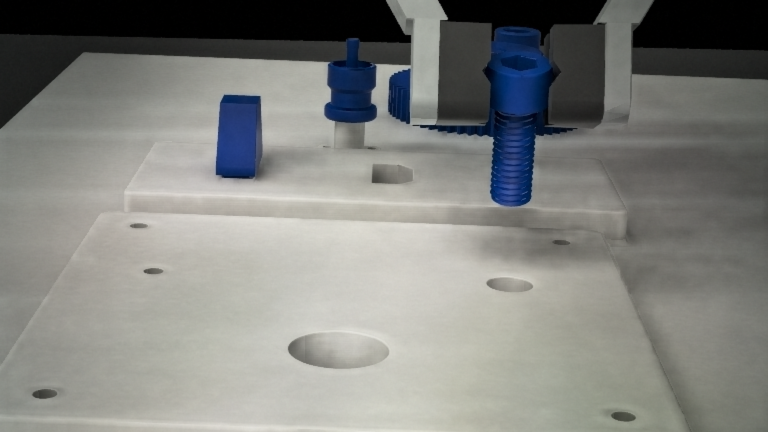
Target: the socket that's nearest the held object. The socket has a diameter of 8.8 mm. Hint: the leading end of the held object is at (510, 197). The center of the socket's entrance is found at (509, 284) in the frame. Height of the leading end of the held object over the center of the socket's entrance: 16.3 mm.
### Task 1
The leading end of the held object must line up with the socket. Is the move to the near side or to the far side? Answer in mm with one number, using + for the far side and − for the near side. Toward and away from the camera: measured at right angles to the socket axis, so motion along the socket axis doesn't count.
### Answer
-4.7
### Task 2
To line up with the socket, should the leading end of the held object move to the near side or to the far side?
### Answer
near side
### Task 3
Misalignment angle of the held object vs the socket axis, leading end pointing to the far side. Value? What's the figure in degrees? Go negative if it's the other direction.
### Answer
11
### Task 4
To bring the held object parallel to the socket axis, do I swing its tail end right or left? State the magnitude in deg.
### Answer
0 degrees
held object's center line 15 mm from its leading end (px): (515, 127)
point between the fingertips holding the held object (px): (516, 130)
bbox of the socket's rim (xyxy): [487, 276, 532, 291]
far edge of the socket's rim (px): (510, 276)
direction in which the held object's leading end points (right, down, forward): [-0.02, 0.88, 0.47]
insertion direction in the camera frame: [-0.04, 0.96, 0.28]
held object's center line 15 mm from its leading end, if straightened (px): (515, 122)
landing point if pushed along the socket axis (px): (505, 275)
